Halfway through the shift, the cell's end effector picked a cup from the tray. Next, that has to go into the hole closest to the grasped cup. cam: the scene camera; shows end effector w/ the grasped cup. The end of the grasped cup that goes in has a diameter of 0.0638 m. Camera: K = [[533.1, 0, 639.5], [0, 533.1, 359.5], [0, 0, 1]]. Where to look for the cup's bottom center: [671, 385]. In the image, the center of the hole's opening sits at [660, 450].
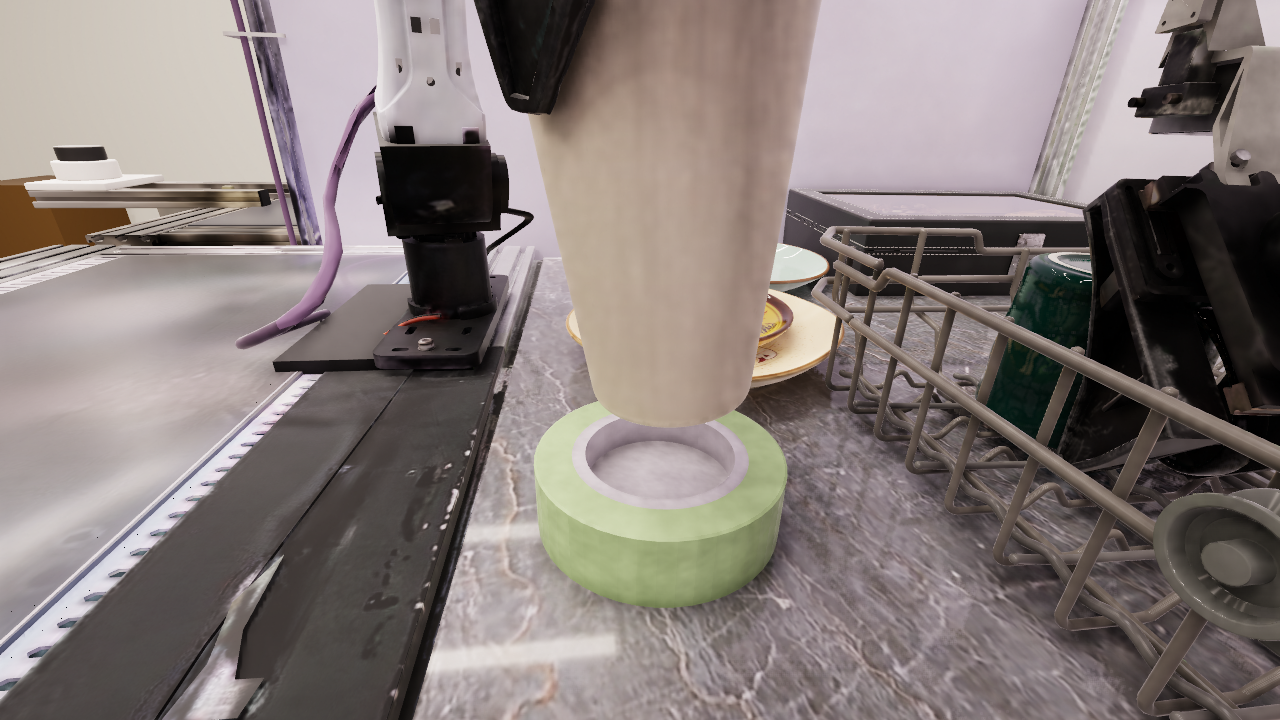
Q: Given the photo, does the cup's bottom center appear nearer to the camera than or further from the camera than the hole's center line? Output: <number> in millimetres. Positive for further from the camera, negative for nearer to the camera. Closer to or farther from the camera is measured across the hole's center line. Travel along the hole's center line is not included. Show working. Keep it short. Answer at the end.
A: Bottom at [671, 385], hole at [660, 450]
Gap along the axis ≈ 35.9 mm
Pushed straight in, it lands at [667, 461]
Its miss has a component of 10.5 px nearer to the camera
Scale that way ≈ 1.35 px/mm
Offset = 10.5 / 1.35 = 7.8 mm
Answer: -7.8
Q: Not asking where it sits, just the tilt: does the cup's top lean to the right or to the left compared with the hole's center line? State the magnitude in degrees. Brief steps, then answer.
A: Bottom at [671, 385]
50 mm back along its center line: [667, 262]
If it were straight, that would be at [677, 259]
The difference has a component of 9.2 px to the left
At about 2.86 px/mm, that's 9.2 / 2.86 = 3.2 mm
Its top leans asin(3.2 / 50) = 4° that way, so its bottom points to the right
Answer: left, 4°
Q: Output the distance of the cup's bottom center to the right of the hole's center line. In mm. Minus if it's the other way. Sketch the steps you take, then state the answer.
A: Bottom at [671, 385], hole at [660, 450]
Gap along the axis ≈ 35.9 mm
Pushed straight in, it lands at [667, 461]
Its miss has a component of 7.8 px to the right
Scale that way ≈ 2.34 px/mm
Offset = 7.8 / 2.34 = 3.3 mm
Answer: 3.3
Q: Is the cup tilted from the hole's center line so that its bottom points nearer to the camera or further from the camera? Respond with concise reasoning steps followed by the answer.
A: Bottom at [671, 385]
50 mm back along its center line: [667, 262]
If it were straight, that would be at [677, 259]
The difference has a component of 2.5 px nearer to the camera
At about 0.69 px/mm, that's 2.5 / 0.69 = 3.6 mm
Its top leans asin(3.6 / 50) = 4° that way, so its bottom points further from the camera
Answer: further
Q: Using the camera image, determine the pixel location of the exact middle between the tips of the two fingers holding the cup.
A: [572, 102]
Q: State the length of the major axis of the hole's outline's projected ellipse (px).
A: 150 px
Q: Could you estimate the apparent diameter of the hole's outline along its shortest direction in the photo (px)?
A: 85 px
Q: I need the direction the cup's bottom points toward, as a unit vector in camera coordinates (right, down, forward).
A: [0.05, 0.88, 0.48]
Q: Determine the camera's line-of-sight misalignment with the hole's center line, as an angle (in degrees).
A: 56°
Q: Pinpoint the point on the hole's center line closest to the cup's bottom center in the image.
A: [663, 376]
